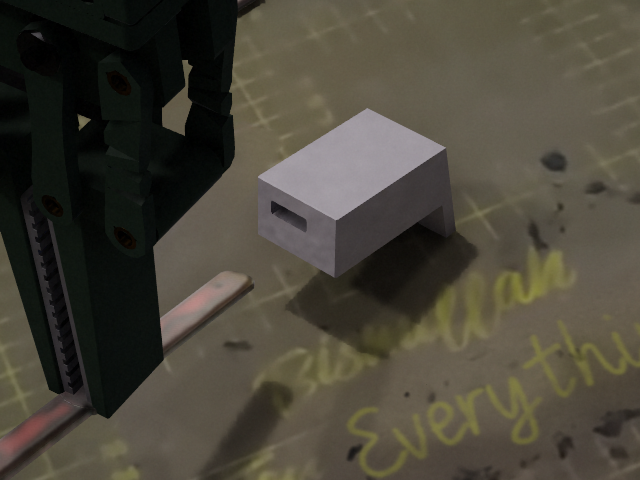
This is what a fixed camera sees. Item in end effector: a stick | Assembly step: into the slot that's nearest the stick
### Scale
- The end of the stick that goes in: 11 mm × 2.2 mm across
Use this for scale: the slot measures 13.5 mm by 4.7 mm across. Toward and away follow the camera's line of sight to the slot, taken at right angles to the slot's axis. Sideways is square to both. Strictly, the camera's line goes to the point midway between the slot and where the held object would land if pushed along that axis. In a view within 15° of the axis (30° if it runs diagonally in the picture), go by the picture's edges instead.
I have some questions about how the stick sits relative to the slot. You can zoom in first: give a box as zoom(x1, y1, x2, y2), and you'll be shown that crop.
zoom(70, 140, 370, 440)
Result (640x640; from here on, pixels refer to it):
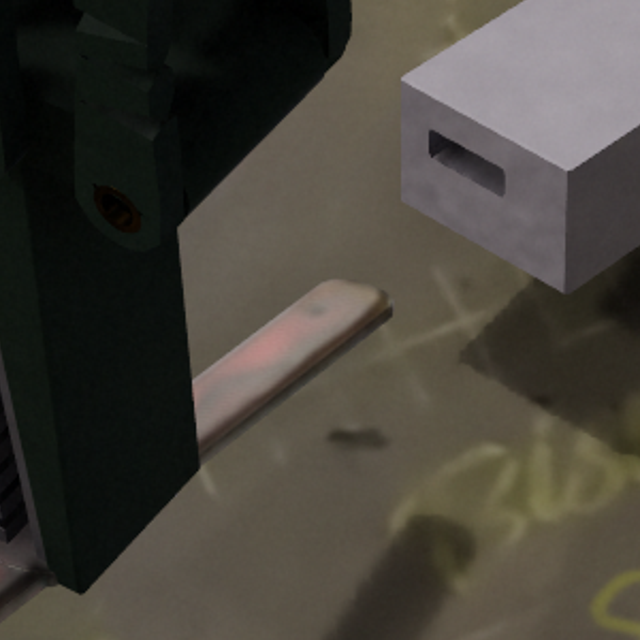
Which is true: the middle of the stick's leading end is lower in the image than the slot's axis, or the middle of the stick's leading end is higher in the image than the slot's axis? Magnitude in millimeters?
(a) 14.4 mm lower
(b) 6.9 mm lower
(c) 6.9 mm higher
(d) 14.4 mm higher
b
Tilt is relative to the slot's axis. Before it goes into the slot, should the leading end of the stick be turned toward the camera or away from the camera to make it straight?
toward
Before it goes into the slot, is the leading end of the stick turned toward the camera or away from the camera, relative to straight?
away
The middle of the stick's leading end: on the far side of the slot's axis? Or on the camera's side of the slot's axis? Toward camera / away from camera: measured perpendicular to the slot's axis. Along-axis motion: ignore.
far side
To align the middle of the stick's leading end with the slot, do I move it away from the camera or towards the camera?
towards
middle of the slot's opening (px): (466,163)
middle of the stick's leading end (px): (370,289)
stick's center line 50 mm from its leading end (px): (127,476)
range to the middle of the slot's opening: 55.5 cm
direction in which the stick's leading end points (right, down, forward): [0.55, -0.43, 0.71]
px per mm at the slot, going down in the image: 7.7
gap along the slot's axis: 21.7 mm
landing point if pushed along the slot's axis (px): (484,214)
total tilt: 9 deg
